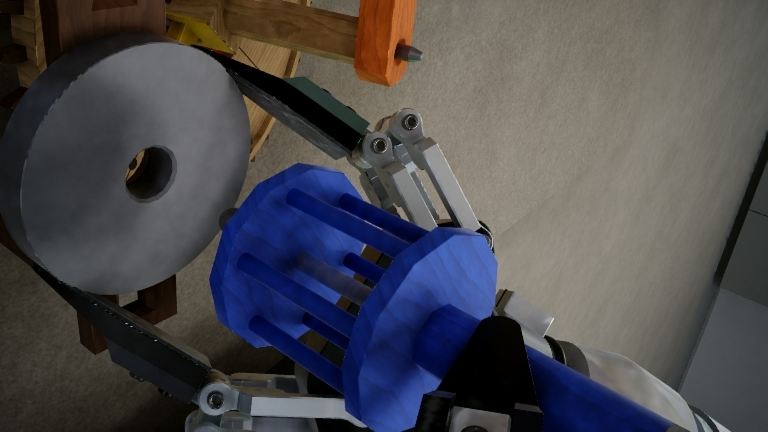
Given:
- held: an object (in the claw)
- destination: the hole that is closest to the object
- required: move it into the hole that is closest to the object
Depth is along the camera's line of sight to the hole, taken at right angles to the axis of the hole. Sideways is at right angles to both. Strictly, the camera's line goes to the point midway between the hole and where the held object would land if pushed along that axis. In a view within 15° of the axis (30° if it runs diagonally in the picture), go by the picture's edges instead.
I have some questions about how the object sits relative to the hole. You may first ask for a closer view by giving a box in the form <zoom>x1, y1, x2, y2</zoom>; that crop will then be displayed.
<zoom>60, 80, 320, 340</zoom>
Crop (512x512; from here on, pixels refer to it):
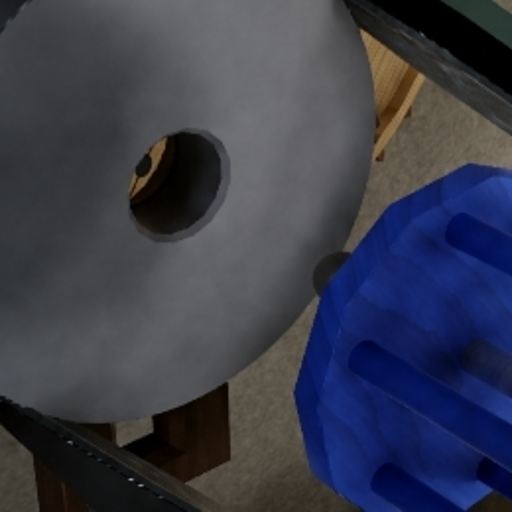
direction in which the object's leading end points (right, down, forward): [-0.74, -0.35, 0.57]
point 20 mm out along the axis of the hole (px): (264, 233)
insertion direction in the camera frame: [-0.77, -0.38, 0.51]
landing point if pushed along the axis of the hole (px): (191, 193)
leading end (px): (323, 269)

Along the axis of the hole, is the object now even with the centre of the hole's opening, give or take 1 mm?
no

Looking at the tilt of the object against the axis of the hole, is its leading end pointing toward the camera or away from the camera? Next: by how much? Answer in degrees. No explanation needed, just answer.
4° away

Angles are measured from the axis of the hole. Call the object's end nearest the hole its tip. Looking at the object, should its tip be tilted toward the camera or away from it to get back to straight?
toward
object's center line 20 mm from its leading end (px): (414, 321)

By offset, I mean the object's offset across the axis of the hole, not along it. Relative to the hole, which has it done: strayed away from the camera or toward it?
away

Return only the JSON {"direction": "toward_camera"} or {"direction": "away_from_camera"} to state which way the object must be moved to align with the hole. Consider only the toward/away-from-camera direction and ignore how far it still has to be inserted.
{"direction": "toward_camera"}
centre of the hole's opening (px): (180, 185)
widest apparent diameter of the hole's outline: 114 px
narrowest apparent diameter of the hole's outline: 86 px
